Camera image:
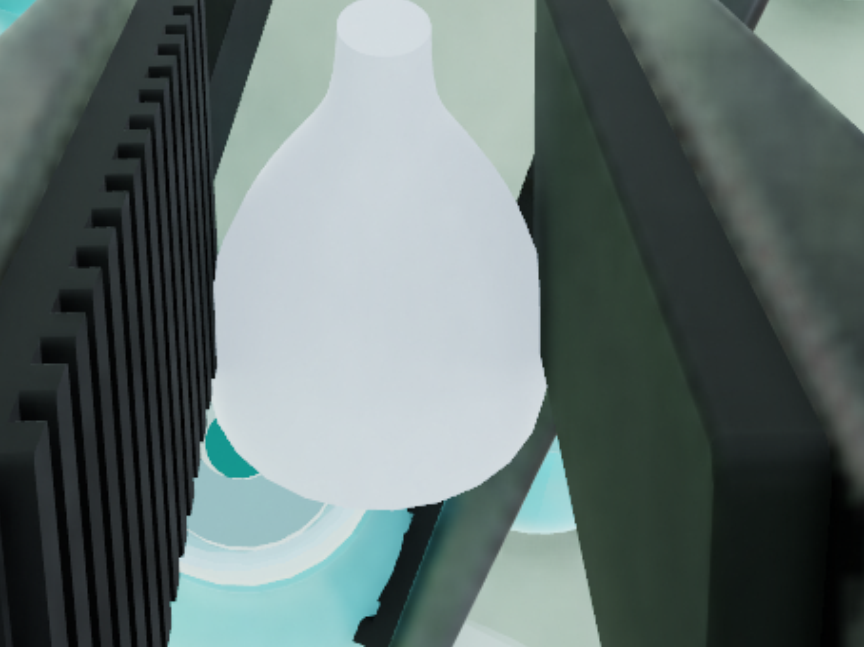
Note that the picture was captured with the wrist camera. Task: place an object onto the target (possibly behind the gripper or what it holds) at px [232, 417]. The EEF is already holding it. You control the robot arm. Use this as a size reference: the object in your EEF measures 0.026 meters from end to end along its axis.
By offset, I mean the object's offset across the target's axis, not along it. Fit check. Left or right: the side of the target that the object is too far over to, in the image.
Right

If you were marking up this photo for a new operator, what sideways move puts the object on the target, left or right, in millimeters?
Left, 9 mm

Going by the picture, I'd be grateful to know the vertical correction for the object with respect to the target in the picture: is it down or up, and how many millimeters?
Down, 1 mm

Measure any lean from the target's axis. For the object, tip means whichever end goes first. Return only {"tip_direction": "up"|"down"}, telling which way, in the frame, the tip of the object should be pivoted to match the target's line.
{"tip_direction": "up"}

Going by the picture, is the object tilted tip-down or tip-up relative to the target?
tip-down
